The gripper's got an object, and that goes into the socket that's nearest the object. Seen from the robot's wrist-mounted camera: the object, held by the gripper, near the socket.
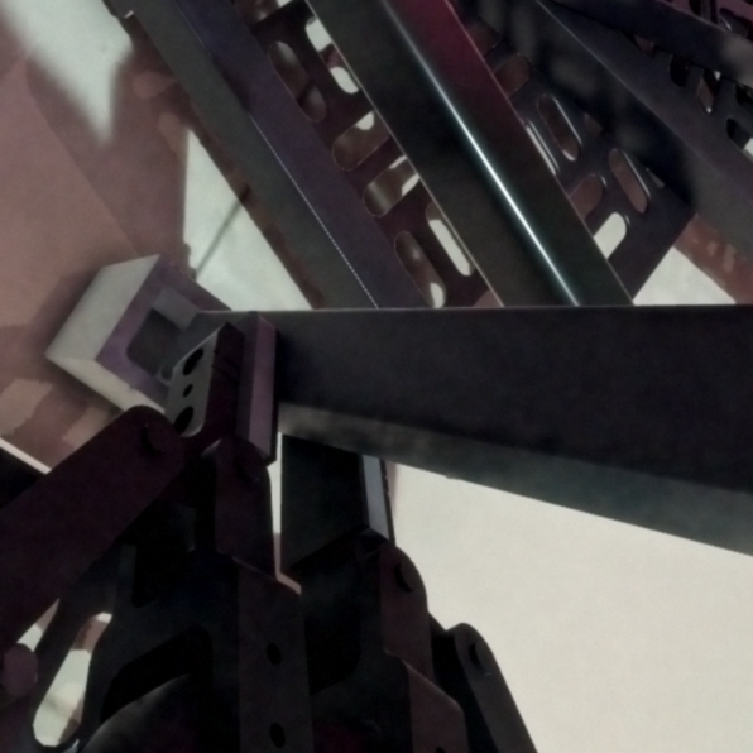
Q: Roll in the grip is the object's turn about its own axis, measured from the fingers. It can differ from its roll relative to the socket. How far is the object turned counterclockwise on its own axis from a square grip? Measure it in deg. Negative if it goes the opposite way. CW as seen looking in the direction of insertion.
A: 0

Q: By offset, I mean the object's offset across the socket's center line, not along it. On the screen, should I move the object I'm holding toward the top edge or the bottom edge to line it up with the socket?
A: top

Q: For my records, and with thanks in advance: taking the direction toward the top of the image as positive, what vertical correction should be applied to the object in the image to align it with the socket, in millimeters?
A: +5.2 mm

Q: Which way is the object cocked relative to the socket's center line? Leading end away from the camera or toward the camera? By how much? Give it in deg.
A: away, 1°

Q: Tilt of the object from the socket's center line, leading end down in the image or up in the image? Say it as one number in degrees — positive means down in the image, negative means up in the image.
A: -1

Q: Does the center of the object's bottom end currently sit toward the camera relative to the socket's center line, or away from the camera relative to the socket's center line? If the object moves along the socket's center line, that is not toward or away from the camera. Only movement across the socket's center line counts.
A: away

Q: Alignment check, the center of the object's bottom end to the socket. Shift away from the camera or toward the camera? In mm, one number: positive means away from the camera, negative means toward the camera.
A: -8.8

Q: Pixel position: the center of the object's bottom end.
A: (208, 363)

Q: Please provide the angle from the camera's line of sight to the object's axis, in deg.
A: 26°

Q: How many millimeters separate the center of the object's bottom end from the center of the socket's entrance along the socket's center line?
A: 2.3 mm

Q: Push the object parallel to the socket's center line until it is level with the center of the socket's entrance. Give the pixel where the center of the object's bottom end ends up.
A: (205, 362)

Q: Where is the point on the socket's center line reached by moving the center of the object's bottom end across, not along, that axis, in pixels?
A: (180, 341)
